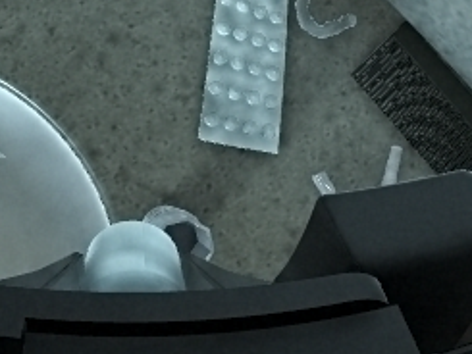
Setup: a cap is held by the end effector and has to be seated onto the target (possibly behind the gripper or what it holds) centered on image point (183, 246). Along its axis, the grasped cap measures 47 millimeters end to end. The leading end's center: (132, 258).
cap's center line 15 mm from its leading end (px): (132, 275)
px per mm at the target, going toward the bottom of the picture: 2.4

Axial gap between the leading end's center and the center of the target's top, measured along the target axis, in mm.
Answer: Can't tell exactly from nearly end-on: about 12 to 36 mm. A side view would settle it.
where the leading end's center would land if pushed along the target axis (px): (132, 249)

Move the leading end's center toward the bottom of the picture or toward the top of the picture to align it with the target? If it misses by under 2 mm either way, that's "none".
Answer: none

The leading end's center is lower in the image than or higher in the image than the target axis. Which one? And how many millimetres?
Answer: lower, 0.9 mm

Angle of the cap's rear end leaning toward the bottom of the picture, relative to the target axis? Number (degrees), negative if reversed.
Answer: 15

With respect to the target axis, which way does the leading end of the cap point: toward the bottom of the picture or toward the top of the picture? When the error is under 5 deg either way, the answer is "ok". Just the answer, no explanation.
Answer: up
